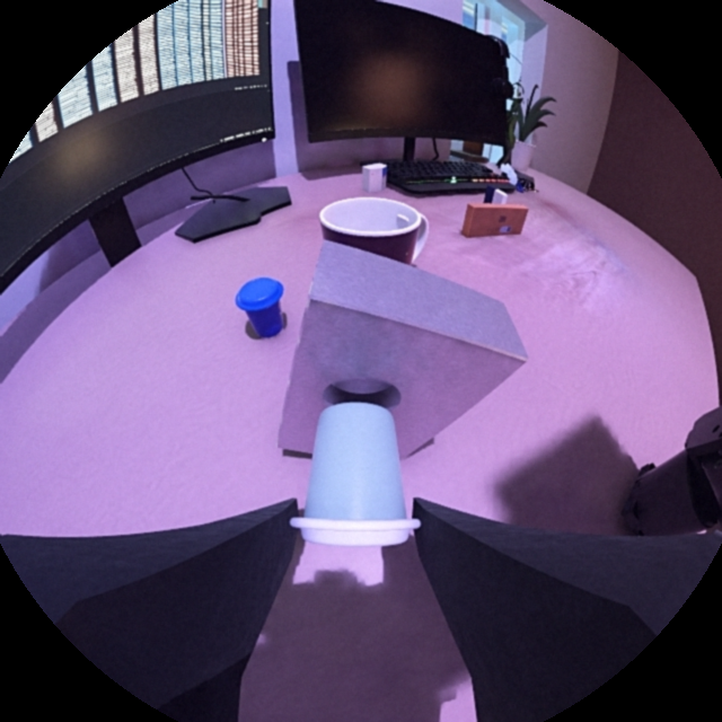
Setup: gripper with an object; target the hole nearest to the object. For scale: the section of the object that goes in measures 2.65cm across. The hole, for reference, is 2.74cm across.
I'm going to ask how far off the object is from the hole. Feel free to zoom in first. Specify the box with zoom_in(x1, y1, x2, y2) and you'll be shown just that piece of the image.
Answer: zoom_in(230, 290, 510, 570)
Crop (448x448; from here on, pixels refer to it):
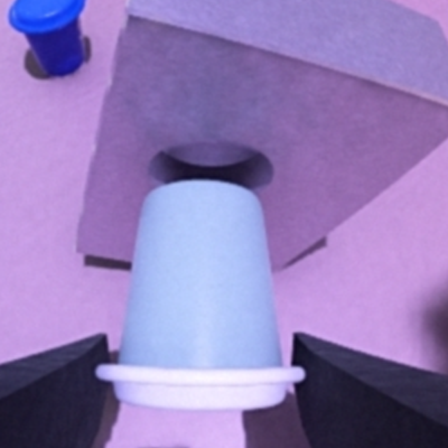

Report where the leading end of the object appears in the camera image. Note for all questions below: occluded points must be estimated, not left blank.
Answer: (202, 201)

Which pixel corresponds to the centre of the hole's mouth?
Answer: (210, 175)

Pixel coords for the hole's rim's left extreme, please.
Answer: (147, 173)

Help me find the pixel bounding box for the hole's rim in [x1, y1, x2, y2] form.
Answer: [147, 139, 273, 203]

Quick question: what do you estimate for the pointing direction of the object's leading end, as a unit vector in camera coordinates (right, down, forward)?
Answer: [0.00, -0.84, 0.55]

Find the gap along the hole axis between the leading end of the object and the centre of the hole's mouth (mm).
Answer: 6.3 mm

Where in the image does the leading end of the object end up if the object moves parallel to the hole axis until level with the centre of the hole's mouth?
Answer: (202, 175)

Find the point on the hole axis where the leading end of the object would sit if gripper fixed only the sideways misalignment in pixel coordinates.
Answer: (210, 201)

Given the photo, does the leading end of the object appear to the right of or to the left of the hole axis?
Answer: left

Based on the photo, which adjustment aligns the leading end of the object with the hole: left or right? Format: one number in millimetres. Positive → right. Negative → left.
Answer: +1.7

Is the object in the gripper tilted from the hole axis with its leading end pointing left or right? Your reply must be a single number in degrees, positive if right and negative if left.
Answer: -1

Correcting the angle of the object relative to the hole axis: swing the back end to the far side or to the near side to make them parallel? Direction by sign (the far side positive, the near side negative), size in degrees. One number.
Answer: -5
